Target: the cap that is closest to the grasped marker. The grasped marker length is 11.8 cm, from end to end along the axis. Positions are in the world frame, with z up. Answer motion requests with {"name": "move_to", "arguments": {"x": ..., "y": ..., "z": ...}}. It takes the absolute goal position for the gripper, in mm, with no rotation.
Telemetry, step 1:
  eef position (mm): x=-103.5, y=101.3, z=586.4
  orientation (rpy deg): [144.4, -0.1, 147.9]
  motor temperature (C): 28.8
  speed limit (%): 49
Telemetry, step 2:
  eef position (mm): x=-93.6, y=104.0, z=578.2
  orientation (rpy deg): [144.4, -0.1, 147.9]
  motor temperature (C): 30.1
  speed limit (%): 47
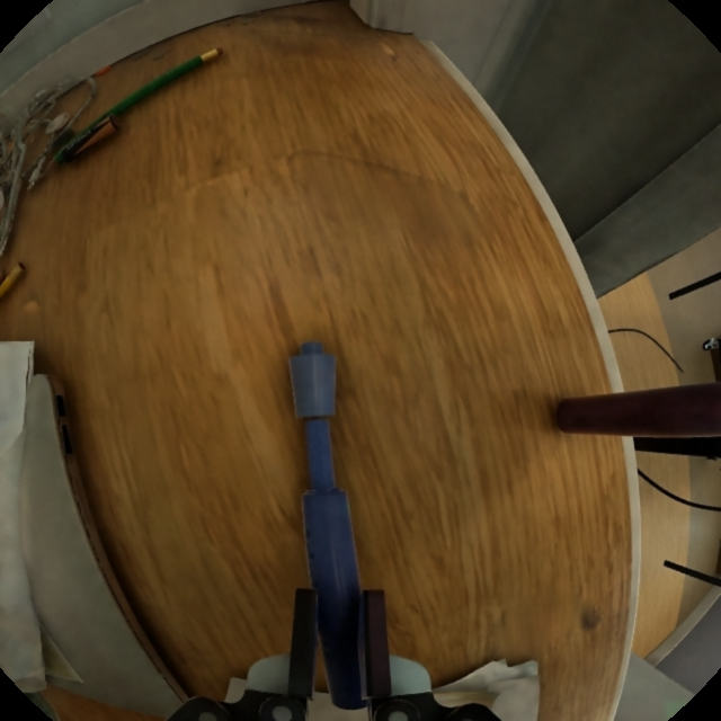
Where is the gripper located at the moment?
x=-93.6, y=104.0, z=578.2
